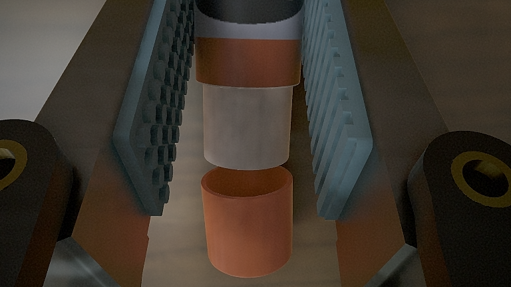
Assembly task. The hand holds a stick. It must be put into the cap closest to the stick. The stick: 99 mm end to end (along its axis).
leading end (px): (246, 154)
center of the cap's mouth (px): (246, 177)
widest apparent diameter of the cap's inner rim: 82 px
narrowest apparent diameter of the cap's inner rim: 33 px
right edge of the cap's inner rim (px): (287, 175)
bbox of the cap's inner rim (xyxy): [205, 162, 287, 196]
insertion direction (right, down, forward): [0.03, 0.95, 0.32]
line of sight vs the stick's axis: 70 degrees
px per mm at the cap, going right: 3.5
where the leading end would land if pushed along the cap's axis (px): (247, 181)
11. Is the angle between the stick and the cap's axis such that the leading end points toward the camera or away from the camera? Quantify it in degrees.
toward, 1 degree
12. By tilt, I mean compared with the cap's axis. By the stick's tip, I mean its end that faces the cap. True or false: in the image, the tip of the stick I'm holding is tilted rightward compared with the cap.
False
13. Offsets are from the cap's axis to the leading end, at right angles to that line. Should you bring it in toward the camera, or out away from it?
Out away from it
